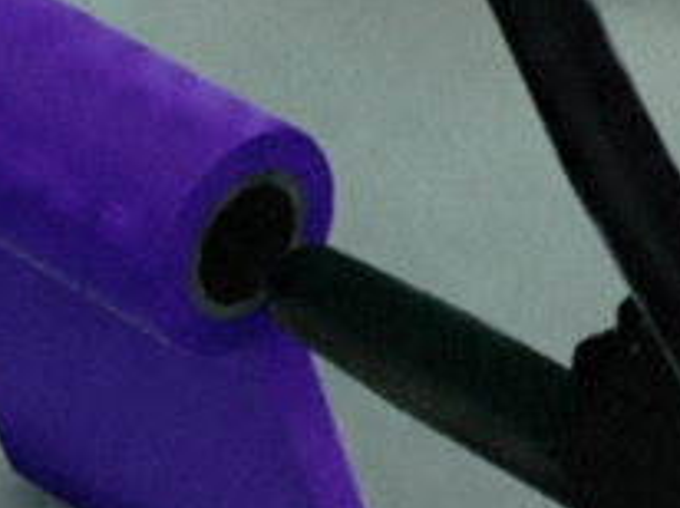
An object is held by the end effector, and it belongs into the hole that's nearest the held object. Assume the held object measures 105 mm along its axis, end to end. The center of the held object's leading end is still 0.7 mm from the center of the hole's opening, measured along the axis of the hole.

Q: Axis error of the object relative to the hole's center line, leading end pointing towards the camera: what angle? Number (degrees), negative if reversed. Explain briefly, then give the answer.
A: Leading end at (278, 272)
20 mm back along its center line: (471, 381)
If it were straight, that would be at (448, 369)
The difference has a component of 31.9 px away from the camera
At about 6.7 px/mm, that's 31.9 / 6.7 = 4.8 mm
Its back end leans asin(4.8 / 20) = 14° that way, so its leading end points towards the camera
Final answer: 14
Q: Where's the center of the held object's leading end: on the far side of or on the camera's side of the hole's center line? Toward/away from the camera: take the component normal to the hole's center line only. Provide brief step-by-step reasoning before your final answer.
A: Leading end at (278, 272), hole at (247, 244)
Gap along the axis ≈ 0.7 mm
Pushed straight in, it lands at (273, 269)
Its miss has a component of 34.7 px away from the camera
Scale that way ≈ 7.06 px/mm
Offset = 34.7 / 7.06 = 4.9 mm
Final answer: far side
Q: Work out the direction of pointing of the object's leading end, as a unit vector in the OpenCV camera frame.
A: [-0.82, -0.48, 0.32]
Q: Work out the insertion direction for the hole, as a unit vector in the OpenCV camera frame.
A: [-0.72, -0.44, 0.53]
